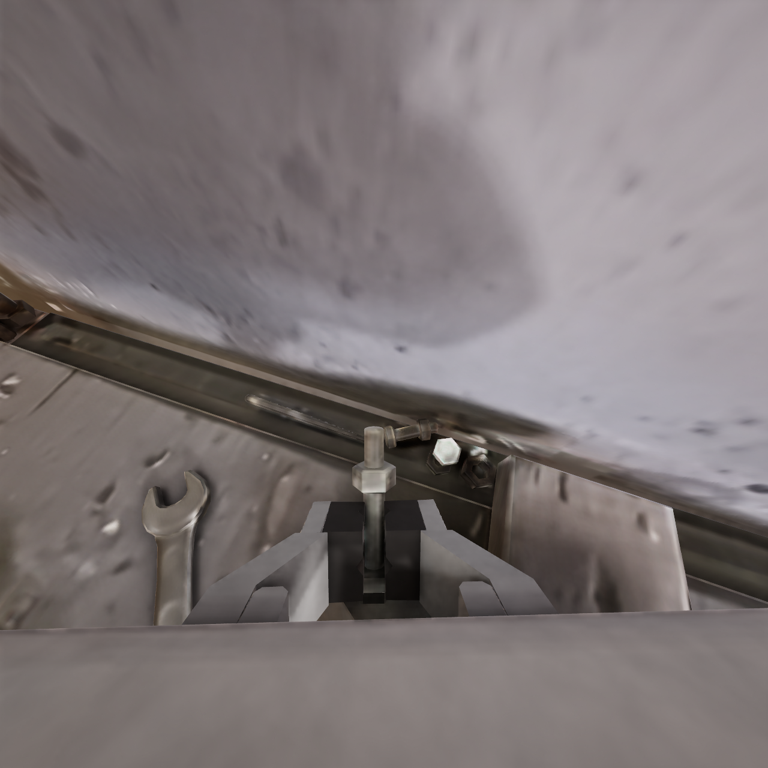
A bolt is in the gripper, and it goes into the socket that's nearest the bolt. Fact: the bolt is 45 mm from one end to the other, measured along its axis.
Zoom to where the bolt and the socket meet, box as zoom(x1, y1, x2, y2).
zoom(270, 430, 490, 650)
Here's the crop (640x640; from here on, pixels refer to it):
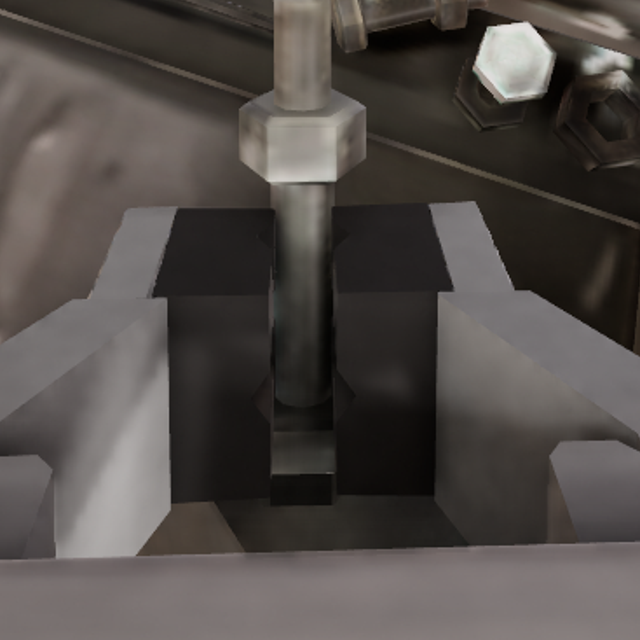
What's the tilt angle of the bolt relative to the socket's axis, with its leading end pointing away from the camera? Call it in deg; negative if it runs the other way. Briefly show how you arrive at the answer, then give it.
Leading end at (303, 438)
30 mm back along its center line: (302, 139)
If it were straight, that would be at (302, 133)
The difference has a component of 5.5 px closer to the camera
At about 2.98 px/mm, that's 5.5 / 2.98 = 1.8 mm
Its tail end leans asin(1.8 / 30) = 3° that way, so its leading end points farther from the camera
Final answer: 3
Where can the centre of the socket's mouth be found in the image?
(299, 463)
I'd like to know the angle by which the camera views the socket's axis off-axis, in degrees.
56
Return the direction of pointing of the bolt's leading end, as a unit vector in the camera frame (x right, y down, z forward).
[0.00, 1.00, 0.03]
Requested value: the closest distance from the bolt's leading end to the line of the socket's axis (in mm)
0.4
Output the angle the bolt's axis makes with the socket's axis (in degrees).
4
